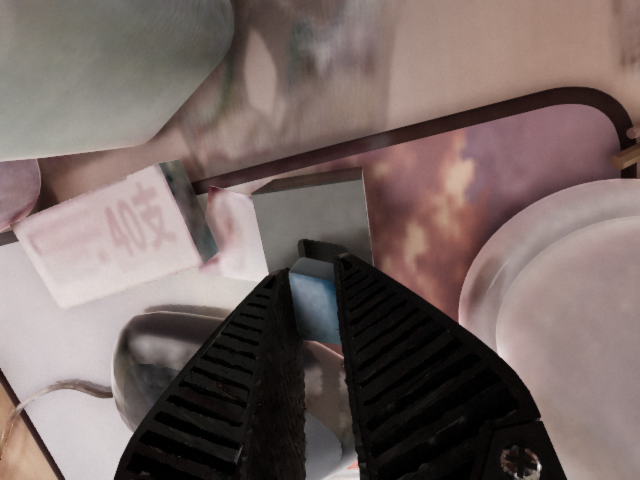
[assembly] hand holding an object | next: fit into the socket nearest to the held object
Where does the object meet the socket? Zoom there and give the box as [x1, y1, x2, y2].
[240, 190, 390, 340]
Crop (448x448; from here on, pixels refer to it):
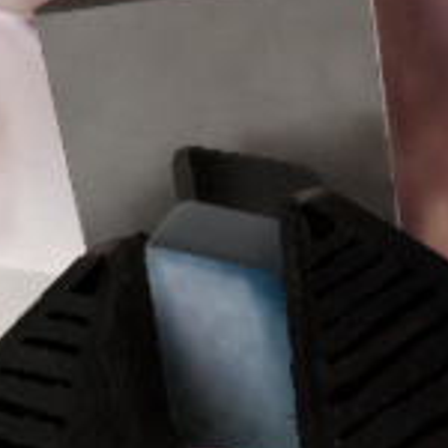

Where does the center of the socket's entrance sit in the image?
(264, 249)

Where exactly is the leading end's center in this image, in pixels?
(254, 294)

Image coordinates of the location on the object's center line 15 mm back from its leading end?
(231, 354)

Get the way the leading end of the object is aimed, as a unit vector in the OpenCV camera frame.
[0.15, -0.20, 0.97]

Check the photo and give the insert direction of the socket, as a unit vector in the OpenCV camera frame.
[0.11, -0.31, 0.94]

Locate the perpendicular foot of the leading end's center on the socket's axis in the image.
(254, 294)

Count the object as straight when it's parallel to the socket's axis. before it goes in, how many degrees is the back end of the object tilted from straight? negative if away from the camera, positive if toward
+6°

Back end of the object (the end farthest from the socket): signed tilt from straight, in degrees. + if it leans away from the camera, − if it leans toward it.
-6°

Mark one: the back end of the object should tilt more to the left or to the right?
right

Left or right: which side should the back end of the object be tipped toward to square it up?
Right
